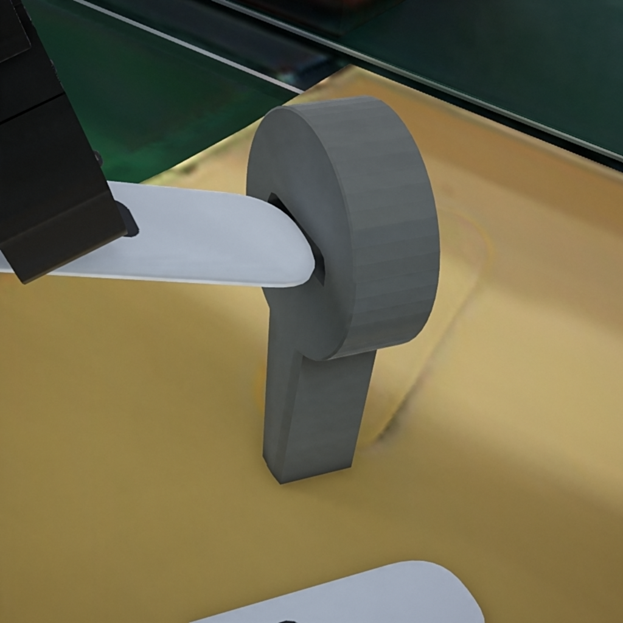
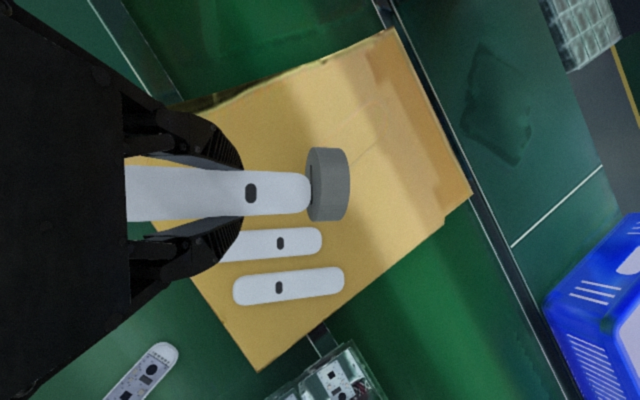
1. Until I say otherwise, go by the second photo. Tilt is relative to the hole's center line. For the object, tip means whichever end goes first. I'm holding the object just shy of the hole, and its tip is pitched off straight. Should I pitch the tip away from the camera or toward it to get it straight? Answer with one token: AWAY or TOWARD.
TOWARD
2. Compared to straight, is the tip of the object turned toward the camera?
No
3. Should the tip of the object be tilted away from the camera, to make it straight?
No
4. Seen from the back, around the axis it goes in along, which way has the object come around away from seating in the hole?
Clockwise
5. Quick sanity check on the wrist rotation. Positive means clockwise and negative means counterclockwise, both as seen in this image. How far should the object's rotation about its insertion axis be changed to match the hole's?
-6°
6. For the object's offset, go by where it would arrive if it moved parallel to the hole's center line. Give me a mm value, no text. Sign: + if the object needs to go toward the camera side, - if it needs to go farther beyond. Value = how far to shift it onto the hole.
-4
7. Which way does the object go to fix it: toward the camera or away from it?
Away from the camera, 4 mm.
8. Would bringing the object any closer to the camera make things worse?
Yes
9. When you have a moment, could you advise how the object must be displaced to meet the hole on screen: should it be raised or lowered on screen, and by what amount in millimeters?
Raised, 8 mm
